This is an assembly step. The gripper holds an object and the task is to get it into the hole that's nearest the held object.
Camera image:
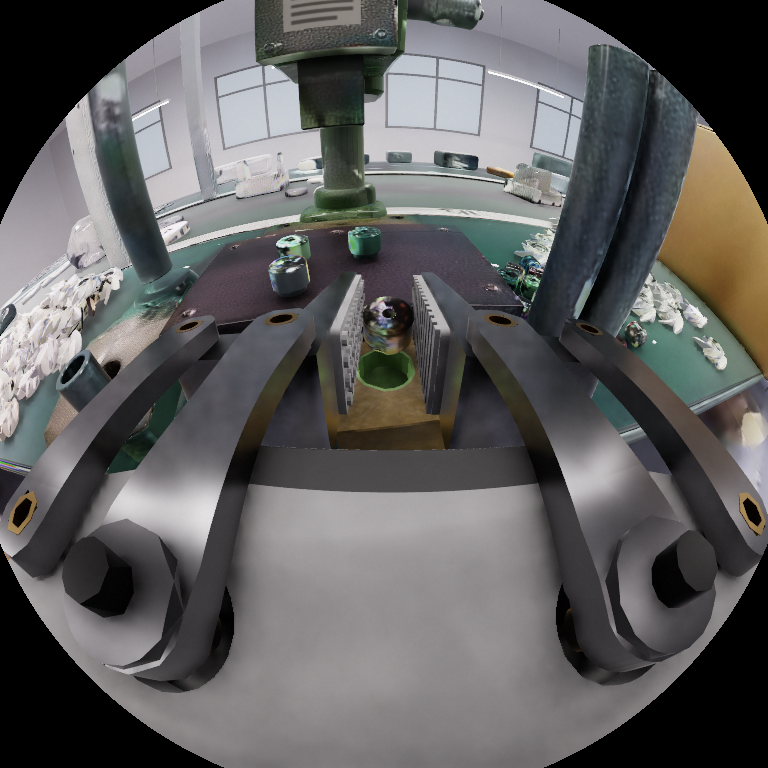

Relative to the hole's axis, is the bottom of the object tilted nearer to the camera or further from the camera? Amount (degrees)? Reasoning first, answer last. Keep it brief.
Bottom at (388, 341)
10 mm back along its center line: (388, 325)
If it were straight, that would be at (388, 321)
The difference has a component of 3.3 px nearer to the camera
At about 1.63 px/mm, that's 3.3 / 1.63 = 2.0 mm
Its back end leans asin(2.0 / 10) = 12° that way, so its bottom points further from the camera
So: further, 12 deg
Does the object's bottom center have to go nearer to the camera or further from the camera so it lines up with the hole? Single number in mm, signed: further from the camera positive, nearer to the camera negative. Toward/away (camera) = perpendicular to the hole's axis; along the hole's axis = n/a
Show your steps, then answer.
Bottom at (388, 341), hole at (385, 367)
Gap along the axis ≈ 4.2 mm
Pushed straight in, it lands at (387, 349)
Its miss has a component of 18.7 px further from the camera
Scale that way ≈ 1.77 px/mm
Offset = 18.7 / 1.77 = 10.6 mm
So: -10.6
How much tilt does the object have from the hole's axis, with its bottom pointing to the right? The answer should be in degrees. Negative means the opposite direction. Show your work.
Bottom at (388, 341)
10 mm back along its center line: (388, 325)
If it were straight, that would be at (388, 321)
The difference has a component of 0.0 px to the left
At about 2.68 px/mm, that's 0.0 / 2.68 = 0.0 mm
Its back end leans asin(0.0 / 10) = 0° that way
So: 0
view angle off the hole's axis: 43 deg
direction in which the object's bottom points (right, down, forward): [0.00, 0.47, 0.88]
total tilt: 12 deg
